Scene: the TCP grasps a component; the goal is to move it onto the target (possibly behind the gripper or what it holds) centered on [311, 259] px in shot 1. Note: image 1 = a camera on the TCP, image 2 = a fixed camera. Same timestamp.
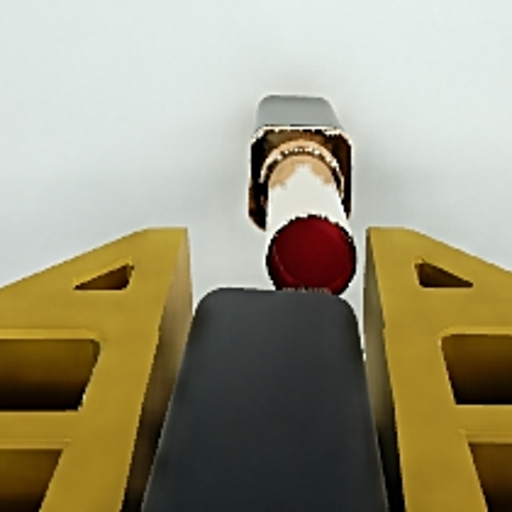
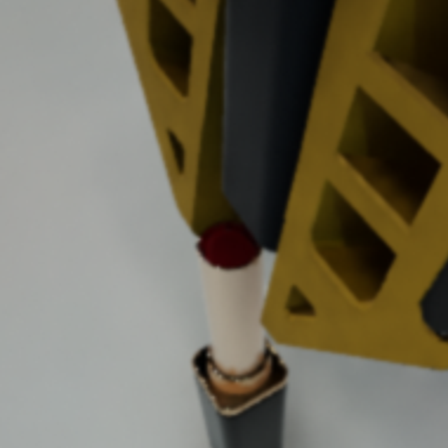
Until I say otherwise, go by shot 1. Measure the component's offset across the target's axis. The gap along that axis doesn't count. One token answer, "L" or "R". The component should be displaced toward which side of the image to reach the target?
R
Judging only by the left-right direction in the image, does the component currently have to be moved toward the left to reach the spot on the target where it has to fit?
No
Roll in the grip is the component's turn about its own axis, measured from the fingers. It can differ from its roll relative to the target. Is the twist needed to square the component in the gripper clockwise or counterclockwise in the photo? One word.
counterclockwise
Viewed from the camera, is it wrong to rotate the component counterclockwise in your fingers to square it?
No
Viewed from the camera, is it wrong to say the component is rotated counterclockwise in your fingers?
Yes
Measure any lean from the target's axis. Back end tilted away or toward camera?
away
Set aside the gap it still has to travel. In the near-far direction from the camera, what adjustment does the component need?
Move it nearer the camera.
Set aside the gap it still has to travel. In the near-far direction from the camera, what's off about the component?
It's too far from the camera.
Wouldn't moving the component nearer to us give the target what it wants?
Yes
